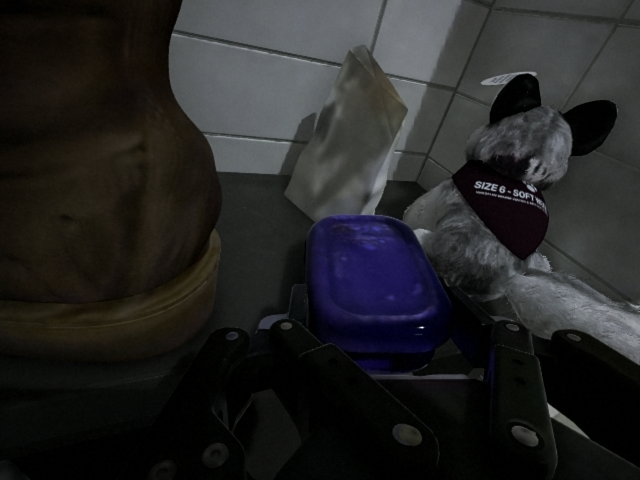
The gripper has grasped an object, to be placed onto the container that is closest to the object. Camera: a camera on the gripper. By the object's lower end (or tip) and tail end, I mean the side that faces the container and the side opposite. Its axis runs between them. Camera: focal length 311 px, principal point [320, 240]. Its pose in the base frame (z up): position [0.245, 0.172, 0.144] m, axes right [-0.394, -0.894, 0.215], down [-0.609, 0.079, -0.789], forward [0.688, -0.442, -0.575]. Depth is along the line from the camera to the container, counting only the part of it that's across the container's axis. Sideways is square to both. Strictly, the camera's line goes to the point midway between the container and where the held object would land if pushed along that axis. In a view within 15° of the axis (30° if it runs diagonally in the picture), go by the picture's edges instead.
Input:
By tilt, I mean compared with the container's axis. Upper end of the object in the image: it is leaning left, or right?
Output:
left
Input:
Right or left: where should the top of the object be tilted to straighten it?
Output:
right
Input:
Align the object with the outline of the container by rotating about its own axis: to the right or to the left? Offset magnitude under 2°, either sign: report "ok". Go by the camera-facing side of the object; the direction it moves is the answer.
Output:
ok
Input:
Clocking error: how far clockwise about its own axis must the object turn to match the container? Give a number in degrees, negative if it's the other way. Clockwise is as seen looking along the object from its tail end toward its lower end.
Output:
-1.4
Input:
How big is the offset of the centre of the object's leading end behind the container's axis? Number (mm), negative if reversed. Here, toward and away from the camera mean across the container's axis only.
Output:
-4.8
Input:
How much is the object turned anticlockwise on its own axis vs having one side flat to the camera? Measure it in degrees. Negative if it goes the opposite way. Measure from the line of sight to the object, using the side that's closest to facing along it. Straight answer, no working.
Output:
13.1
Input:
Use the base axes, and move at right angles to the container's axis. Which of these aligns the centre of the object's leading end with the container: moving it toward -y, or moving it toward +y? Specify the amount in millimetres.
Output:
3.2 mm -y
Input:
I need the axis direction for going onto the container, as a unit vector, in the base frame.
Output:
[0.00, 0.00, -1.00]
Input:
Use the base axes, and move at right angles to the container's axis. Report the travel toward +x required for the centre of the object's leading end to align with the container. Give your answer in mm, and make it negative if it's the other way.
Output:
3.6
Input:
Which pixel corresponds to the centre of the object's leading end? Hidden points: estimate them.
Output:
[368, 272]
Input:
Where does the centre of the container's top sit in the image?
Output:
[362, 285]
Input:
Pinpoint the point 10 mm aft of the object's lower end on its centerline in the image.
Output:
[370, 258]
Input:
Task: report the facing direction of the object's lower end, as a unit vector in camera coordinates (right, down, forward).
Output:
[-0.02, 0.84, 0.54]
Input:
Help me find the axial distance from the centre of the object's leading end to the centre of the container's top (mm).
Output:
14.8
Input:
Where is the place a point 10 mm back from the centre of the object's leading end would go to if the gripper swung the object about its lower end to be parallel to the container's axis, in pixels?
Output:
[373, 259]
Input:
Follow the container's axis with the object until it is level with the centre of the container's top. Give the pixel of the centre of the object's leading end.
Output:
[360, 290]
